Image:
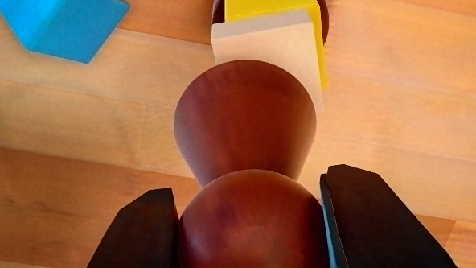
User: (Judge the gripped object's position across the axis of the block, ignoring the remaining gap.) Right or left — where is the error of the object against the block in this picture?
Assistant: Left
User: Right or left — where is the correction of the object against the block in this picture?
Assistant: Right
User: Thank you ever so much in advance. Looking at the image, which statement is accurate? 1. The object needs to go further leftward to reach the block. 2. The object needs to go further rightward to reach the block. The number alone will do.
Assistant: 2
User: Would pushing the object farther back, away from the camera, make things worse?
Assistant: Yes
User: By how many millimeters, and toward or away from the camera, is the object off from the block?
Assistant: 9 mm away from the camera.
